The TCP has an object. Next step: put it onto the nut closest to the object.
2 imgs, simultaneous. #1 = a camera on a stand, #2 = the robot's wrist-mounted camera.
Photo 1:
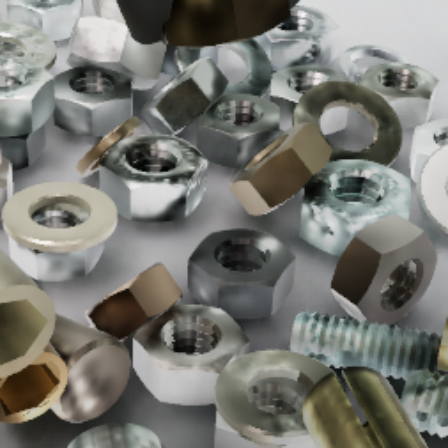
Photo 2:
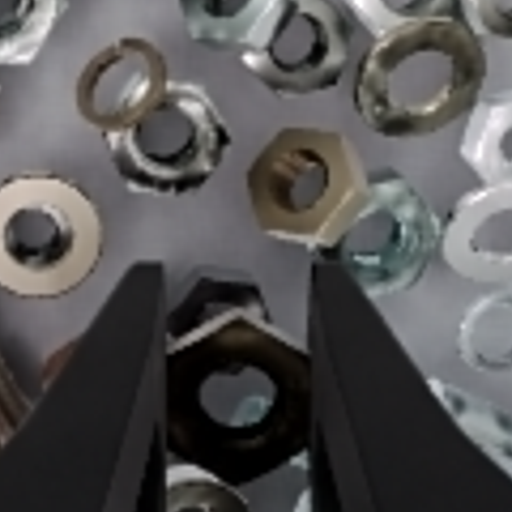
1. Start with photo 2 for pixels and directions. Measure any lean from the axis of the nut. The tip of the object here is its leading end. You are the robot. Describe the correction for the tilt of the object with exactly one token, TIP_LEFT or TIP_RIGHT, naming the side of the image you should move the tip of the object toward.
TIP_LEFT

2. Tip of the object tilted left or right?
Right

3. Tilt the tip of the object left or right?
Left

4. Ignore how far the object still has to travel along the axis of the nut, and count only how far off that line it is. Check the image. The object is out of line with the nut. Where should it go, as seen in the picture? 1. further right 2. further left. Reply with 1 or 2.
1

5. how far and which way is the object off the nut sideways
0.8 mm left

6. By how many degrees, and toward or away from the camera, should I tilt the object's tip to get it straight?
14 degrees, toward the camera.

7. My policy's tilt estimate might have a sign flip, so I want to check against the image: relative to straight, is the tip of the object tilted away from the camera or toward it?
The tip is tilted away from the camera.

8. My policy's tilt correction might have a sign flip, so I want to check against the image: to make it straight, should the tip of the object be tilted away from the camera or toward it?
The tip should be tilted toward the camera.

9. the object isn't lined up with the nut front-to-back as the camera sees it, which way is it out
forward, toward the camera
